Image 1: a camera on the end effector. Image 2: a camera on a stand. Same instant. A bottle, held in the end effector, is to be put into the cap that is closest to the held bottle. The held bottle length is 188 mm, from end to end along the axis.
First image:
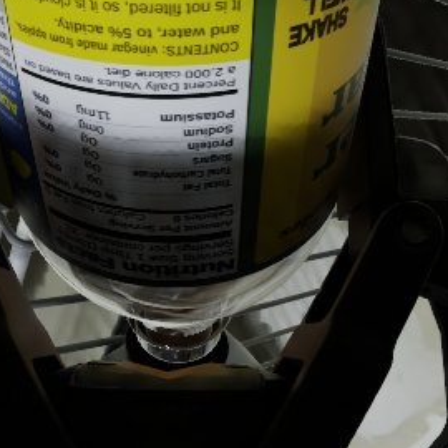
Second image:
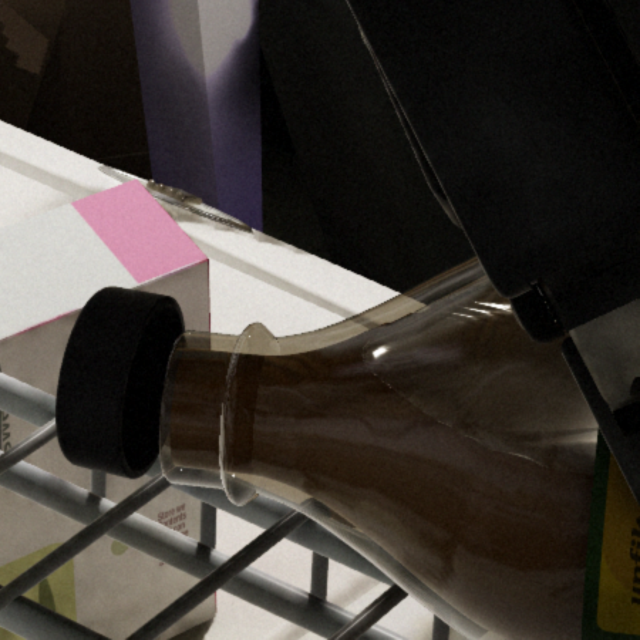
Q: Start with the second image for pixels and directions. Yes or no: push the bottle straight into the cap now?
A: No. Tilt the bottle's rear end 6 deg toward the bottom of the picture and 7 deg nearer to the camera, pivoting on its leading end. Move the bottle 2 mm toward the top of the picture. Then push it straight in.
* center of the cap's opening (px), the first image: [177, 342]
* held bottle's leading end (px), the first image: [178, 327]
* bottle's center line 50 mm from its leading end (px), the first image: [177, 210]
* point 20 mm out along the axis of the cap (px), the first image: [185, 297]
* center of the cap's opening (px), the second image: [152, 388]
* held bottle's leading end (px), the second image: [174, 406]
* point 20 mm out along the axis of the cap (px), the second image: [270, 412]
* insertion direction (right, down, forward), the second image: [-0.92, -0.18, 0.34]
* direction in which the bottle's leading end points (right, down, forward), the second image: [-0.97, -0.09, 0.22]
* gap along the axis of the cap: 4 mm
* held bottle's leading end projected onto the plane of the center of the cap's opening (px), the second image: [150, 401]
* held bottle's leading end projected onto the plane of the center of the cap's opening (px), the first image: [177, 336]
